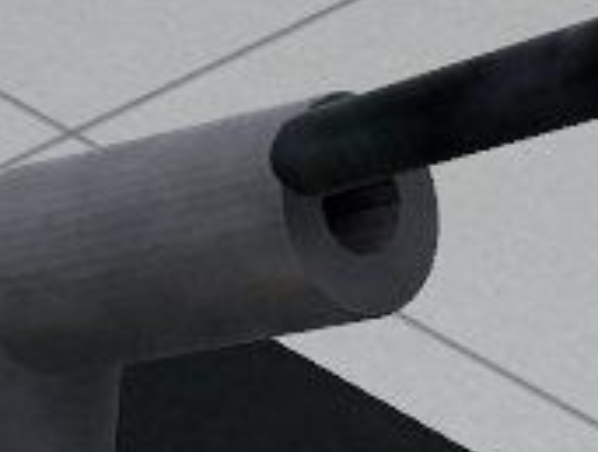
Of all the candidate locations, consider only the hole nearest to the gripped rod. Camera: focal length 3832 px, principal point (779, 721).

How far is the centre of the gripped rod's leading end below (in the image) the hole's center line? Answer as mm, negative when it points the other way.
-4.5

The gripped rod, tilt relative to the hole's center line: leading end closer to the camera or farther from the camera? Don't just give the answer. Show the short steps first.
Leading end at (298, 159)
30 mm back along its center line: (553, 82)
If it were straight, that would be at (588, 95)
The difference has a component of 29.0 px closer to the camera
At about 8.77 px/mm, that's 29.0 / 8.77 = 3.3 mm
Its rear end leans asin(3.3 / 30) = 6° that way, so its leading end points farther from the camera
Final answer: Farther

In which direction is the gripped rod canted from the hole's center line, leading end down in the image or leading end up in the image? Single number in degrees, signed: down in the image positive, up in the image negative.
3

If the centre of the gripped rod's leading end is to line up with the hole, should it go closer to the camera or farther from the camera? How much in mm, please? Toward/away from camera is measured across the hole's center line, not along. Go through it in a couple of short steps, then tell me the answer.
Leading end at (298, 159), hole at (362, 204)
Gap along the axis ≈ 1.9 mm
Pushed straight in, it lands at (280, 162)
Its miss has a component of 70.0 px closer to the camera
Scale that way ≈ 8.74 px/mm
Offset = 70.0 / 8.74 = 8.0 mm
Final answer: Farther, 8.0 mm

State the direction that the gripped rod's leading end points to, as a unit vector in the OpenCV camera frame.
[-0.71, 0.08, 0.70]
